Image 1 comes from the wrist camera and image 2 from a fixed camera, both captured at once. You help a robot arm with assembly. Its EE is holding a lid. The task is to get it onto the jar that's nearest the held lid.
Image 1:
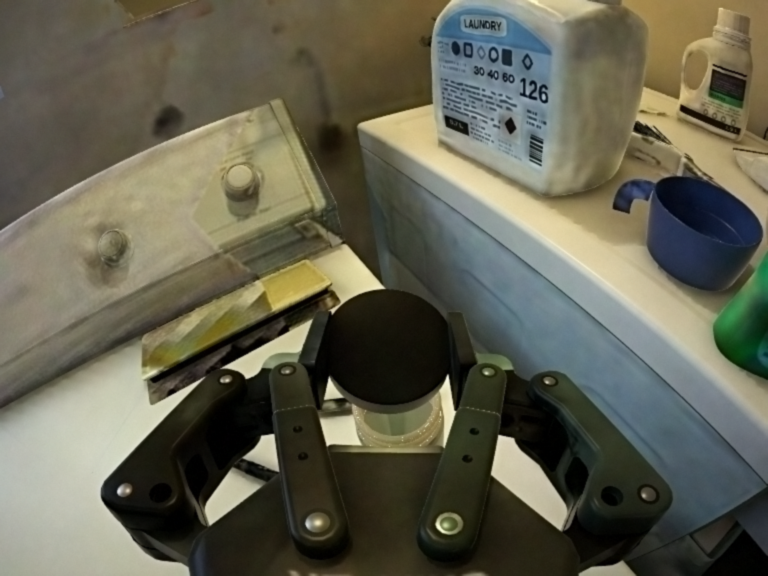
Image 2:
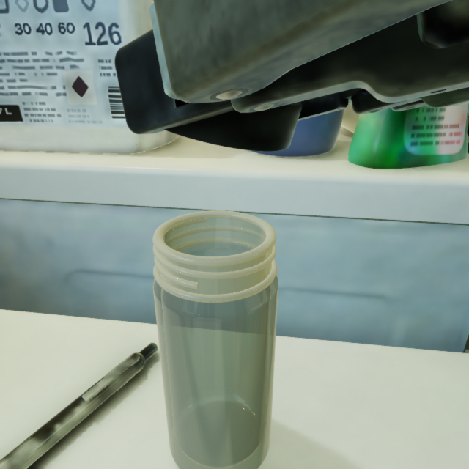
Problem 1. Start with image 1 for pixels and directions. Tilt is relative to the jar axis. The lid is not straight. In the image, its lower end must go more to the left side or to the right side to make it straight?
right

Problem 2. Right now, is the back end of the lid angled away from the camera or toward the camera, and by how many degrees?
Toward the camera, 14 degrees

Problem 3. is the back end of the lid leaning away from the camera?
no
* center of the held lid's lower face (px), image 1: x=387, y=356
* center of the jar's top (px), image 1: x=396, y=401
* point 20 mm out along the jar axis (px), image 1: x=391, y=378
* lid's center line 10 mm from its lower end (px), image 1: x=387, y=345
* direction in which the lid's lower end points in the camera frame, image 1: [0.00, 0.57, 0.82]
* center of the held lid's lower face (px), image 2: x=211, y=123
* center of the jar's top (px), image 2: x=214, y=230
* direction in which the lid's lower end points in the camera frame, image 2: [-0.24, 0.87, 0.44]
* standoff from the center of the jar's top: 37.0 mm
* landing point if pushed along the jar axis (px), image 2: x=215, y=230
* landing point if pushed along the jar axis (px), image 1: x=396, y=401

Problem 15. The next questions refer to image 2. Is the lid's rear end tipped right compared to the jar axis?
yes

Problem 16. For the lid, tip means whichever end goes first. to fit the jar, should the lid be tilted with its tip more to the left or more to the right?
right
